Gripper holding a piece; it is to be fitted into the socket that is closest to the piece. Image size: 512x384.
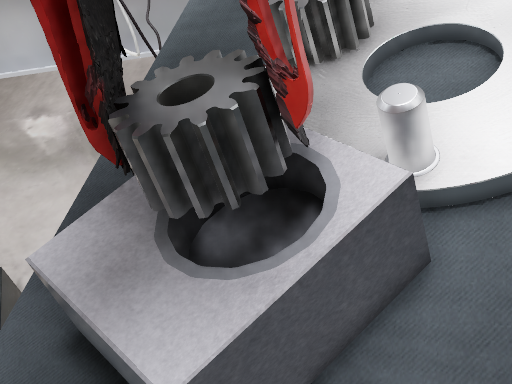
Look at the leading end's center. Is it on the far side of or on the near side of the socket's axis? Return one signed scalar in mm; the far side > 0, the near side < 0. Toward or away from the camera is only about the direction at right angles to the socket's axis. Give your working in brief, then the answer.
Leading end at x=218, y=170, socket at x=244, y=204
Gap along the axis ≈ 6.3 mm
Pushed straight in, it lands at x=225, y=186
Its miss has a component of 24.0 px to the far side
Scale that way ≈ 2.29 px/mm
Offset = 24.0 / 2.29 = 10.5 mm
Final answer: 10.5

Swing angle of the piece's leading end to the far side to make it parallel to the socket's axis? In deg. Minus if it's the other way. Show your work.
If it were straight, the piece would be seen about 54° from end-on
It's seen about 59° from end-on
Its top leans 59 - 54 = 5° to the far side, so its leading end points to the near side
Final answer: 5
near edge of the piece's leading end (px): x=235, y=210
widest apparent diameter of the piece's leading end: 154 px
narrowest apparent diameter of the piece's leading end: 79 px
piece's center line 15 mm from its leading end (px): x=199, y=124
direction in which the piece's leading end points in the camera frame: [0.29, 0.78, 0.55]
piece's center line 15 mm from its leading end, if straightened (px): x=199, y=127
